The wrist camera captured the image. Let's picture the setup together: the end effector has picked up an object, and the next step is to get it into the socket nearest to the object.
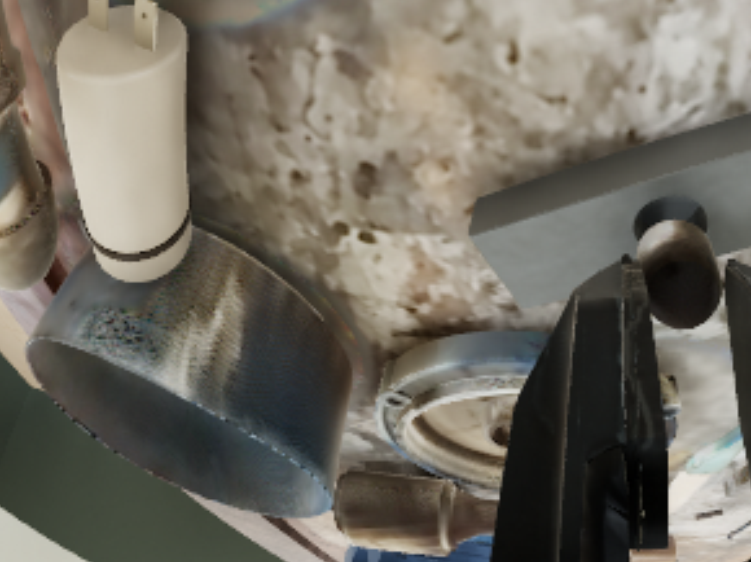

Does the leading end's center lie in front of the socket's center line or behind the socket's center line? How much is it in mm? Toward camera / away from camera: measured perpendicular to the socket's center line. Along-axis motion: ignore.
Behind, 0.1 mm
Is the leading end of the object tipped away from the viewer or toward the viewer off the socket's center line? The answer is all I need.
Away
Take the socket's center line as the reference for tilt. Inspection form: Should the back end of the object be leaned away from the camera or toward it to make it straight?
The back end should be leaned 19° away from the camera.
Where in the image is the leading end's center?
(674, 256)
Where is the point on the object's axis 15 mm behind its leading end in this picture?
(680, 291)
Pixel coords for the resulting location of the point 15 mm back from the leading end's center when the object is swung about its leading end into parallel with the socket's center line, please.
(685, 310)
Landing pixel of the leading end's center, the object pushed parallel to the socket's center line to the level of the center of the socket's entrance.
(669, 227)
